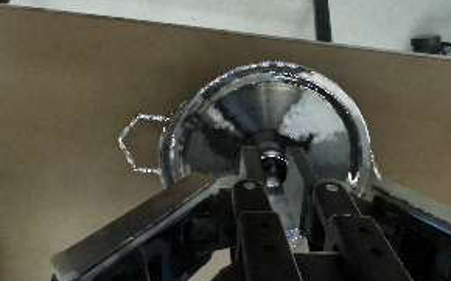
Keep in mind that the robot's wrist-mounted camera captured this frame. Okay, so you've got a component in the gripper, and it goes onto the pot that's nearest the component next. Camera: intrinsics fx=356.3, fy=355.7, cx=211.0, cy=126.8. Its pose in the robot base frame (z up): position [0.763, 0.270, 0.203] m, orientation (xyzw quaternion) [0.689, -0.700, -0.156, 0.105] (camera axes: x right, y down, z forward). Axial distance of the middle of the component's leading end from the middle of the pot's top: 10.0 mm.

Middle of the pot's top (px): [249, 165]
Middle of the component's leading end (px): [268, 161]
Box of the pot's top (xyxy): [157, 74, 344, 241]
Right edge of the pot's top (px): [345, 155]
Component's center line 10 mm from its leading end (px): [270, 168]
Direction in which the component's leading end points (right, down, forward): [0.06, -0.25, 0.97]
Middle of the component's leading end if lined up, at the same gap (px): [249, 174]
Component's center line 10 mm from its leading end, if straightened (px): [270, 170]
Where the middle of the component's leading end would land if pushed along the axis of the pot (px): [267, 152]

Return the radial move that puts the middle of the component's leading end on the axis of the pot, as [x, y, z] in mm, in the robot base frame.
[-7.9, 9.4, 0.0]

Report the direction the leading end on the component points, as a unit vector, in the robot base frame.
[-0.12, 0.02, -0.99]

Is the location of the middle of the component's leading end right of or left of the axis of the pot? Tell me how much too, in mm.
10 mm right

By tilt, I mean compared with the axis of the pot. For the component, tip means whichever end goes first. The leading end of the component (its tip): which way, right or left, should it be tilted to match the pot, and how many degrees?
Right, 2°

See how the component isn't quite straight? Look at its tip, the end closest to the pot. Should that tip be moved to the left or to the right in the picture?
Right

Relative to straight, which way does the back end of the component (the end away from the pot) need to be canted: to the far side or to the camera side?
Far side

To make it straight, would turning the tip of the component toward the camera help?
Yes

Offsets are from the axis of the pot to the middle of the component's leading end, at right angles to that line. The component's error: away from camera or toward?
Toward the camera.

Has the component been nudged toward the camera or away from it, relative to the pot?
Toward it

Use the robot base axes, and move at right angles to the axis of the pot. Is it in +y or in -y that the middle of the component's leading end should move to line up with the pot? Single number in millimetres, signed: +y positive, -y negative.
9
